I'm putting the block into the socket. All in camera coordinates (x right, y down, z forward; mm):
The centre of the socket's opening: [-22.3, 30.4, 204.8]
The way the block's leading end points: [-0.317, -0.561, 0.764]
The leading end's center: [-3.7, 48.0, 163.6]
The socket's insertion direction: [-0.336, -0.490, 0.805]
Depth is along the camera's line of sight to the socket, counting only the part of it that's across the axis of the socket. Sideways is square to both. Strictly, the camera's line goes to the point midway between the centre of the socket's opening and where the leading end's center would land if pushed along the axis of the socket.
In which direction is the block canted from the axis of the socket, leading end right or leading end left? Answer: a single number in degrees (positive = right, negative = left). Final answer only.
2
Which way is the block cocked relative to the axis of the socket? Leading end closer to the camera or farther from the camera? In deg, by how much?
Closer, 4°
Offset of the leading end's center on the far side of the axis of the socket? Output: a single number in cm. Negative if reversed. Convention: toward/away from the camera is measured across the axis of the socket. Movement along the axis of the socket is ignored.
-0.56
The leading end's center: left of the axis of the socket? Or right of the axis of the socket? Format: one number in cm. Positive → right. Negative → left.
0.41
